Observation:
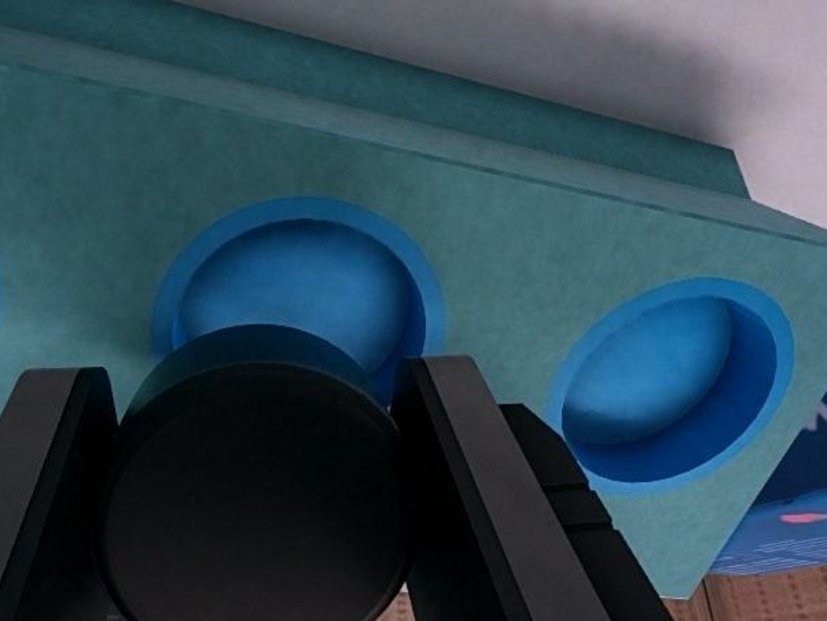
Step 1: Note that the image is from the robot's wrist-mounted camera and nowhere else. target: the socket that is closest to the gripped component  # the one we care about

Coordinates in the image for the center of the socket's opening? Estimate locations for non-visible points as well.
(302, 340)
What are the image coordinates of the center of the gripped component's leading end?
(258, 454)
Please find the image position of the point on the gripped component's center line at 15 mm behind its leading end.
(260, 525)
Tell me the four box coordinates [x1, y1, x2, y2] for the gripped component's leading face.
[119, 323, 390, 576]
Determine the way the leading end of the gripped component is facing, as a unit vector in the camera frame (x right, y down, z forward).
[-0.11, -0.19, 0.97]
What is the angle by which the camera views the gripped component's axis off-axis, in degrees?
25 degrees
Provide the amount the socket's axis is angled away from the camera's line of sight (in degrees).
29 degrees
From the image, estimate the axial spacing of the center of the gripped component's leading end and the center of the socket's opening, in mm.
15.7 mm
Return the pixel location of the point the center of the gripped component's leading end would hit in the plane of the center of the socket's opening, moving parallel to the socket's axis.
(257, 380)
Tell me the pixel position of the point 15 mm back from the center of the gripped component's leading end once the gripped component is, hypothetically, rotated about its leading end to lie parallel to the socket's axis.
(261, 560)
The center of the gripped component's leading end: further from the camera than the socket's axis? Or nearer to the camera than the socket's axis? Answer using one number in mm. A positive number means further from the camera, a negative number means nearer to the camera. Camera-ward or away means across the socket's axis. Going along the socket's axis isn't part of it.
5.5
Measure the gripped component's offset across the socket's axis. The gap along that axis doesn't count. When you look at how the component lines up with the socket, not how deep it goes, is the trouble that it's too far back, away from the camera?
Yes
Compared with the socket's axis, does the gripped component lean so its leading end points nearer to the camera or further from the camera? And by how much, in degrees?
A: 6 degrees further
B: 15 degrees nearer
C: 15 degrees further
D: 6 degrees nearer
C
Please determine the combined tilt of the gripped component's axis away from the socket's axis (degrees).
15 degrees
